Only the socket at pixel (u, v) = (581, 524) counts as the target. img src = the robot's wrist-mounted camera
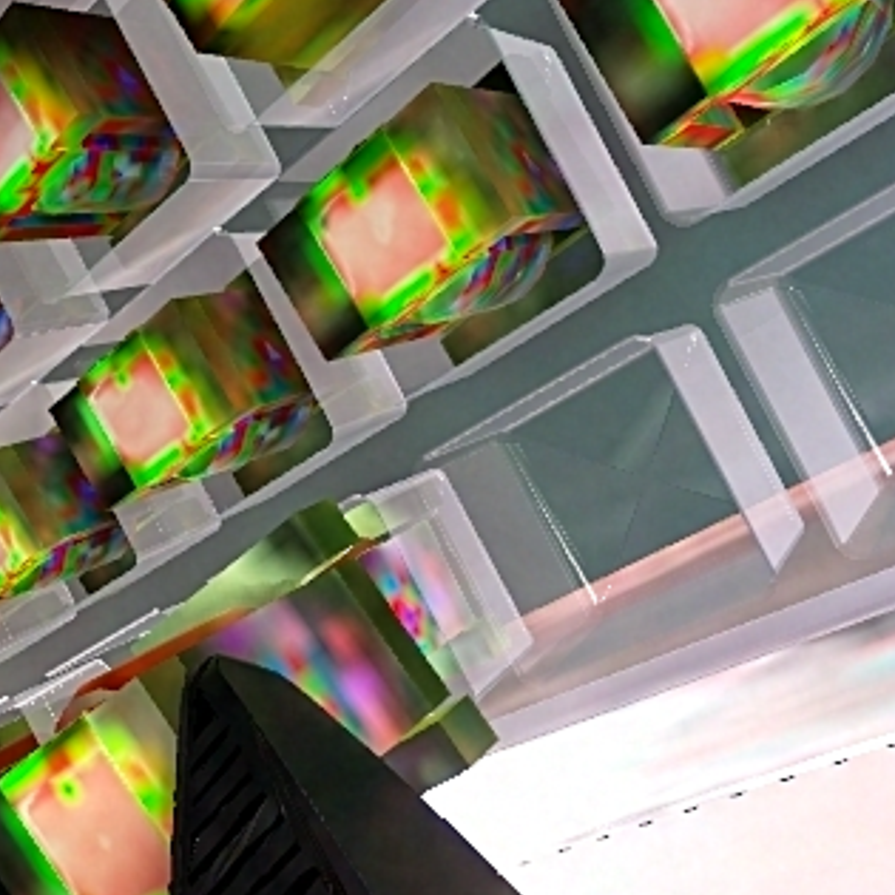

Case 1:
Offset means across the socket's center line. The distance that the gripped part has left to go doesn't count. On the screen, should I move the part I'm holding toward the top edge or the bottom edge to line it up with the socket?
top
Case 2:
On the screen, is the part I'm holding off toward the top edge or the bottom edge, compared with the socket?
bottom
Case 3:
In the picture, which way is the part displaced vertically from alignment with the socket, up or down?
Down
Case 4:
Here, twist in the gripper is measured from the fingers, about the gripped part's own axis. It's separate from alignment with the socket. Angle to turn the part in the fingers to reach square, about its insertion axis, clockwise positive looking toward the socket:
+6°
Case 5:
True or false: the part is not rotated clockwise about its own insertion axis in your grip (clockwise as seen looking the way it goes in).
True
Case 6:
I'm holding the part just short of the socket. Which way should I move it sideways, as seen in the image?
Right.
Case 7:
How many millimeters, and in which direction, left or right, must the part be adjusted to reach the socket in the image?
17.4 mm, right
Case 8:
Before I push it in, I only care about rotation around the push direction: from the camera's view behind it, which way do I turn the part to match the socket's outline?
Clockwise
